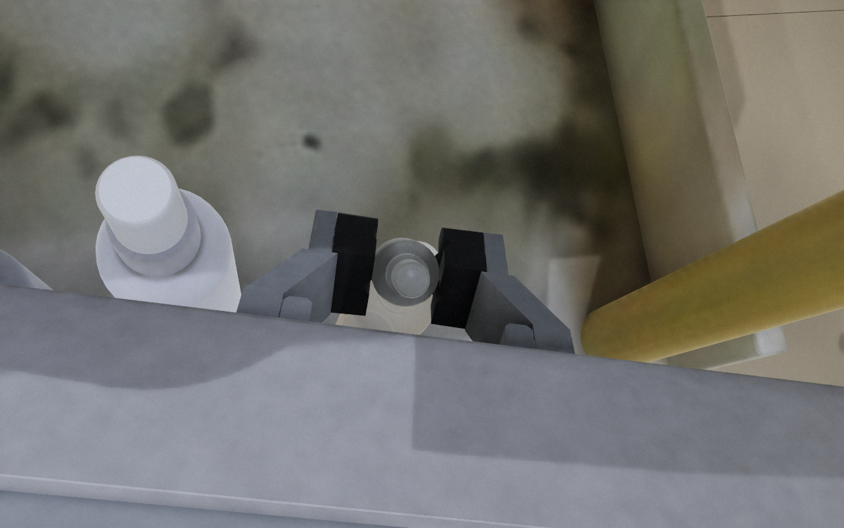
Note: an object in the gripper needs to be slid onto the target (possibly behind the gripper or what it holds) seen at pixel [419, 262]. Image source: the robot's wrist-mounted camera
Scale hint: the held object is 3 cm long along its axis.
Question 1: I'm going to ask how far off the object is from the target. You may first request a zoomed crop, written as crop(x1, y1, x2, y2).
crop(350, 170, 540, 360)
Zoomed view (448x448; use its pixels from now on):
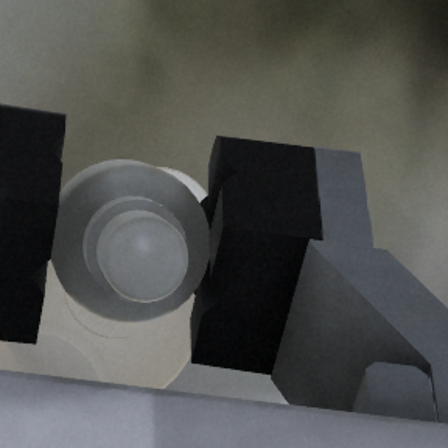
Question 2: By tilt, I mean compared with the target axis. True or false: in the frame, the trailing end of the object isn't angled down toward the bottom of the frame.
False
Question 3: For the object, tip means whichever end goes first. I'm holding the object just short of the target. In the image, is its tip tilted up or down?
Up
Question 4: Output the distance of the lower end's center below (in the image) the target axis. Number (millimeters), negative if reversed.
2.7
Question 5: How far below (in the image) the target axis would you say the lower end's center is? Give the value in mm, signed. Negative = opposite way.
2.7
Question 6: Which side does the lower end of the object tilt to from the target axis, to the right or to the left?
Right
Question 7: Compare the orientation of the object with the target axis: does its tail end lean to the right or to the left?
Left
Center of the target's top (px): [163, 218]
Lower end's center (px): [121, 234]
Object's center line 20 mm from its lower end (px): [136, 250]
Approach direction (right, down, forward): [-0.18, 0.26, 0.95]
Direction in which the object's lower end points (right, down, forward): [-0.10, -0.07, 0.99]
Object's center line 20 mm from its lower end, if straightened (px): [155, 181]
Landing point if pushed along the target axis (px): [117, 241]
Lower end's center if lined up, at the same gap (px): [167, 211]
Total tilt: 19 degrees
